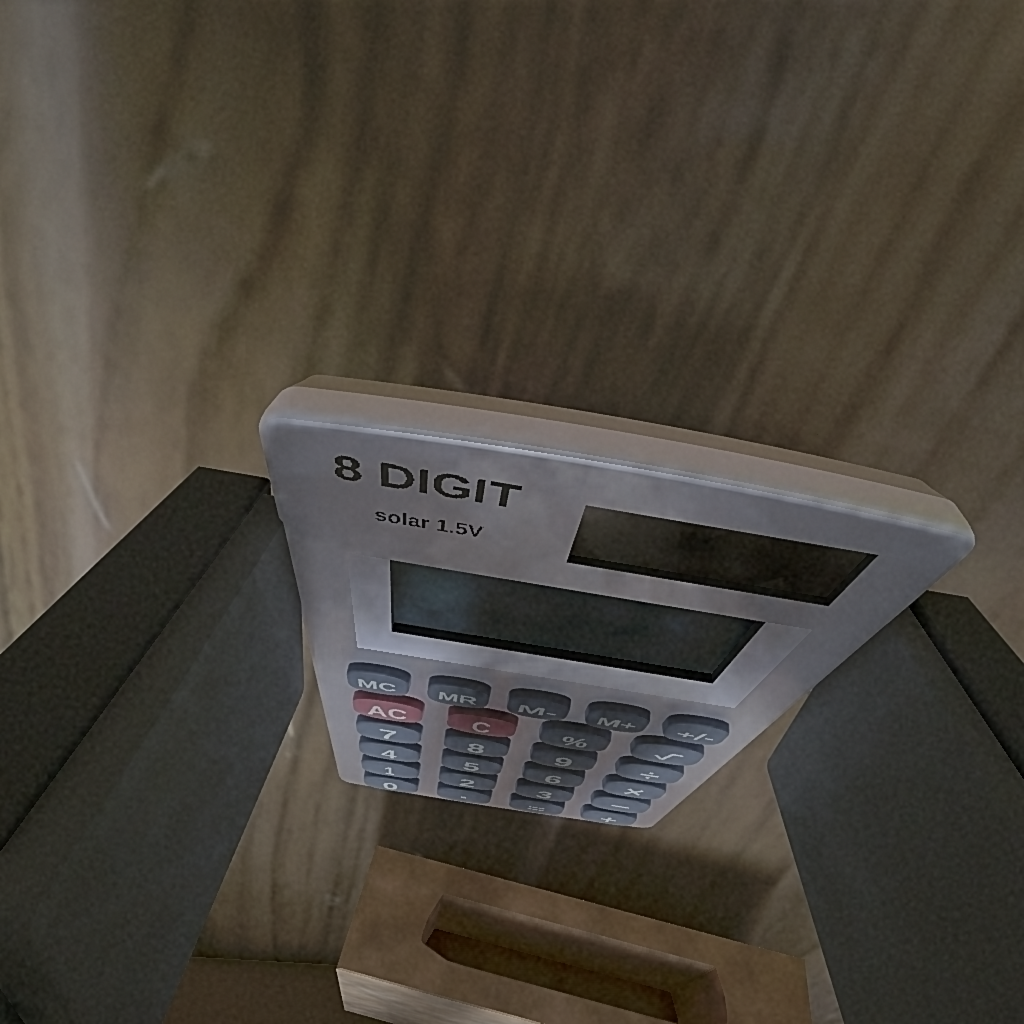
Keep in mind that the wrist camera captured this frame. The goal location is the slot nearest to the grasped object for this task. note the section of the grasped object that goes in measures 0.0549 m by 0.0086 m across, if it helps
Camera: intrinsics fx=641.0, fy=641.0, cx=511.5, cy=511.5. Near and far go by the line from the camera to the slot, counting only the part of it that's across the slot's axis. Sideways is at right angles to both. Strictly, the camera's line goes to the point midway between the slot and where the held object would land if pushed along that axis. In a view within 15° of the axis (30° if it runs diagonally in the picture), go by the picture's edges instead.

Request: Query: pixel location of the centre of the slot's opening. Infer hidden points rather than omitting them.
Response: [574, 961]
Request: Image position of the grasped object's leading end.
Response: [497, 789]
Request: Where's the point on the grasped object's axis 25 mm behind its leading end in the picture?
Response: [516, 738]
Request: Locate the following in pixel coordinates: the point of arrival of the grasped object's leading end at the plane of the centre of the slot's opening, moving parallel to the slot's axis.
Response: [482, 836]
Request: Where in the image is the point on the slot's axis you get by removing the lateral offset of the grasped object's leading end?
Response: [606, 928]
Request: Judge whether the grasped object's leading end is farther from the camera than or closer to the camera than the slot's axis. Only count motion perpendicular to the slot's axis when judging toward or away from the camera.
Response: farther
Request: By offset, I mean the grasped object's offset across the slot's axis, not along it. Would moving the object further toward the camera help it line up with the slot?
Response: Yes
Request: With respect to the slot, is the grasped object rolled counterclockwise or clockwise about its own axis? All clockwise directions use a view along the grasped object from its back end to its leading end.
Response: counterclockwise
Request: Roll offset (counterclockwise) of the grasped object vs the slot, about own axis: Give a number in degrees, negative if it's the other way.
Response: 5.7
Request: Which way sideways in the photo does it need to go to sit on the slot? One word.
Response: right
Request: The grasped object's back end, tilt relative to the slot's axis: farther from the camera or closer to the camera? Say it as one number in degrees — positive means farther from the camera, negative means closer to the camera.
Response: -5.2
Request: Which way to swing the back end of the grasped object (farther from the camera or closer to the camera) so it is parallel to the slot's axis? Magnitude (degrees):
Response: 5.2° farther
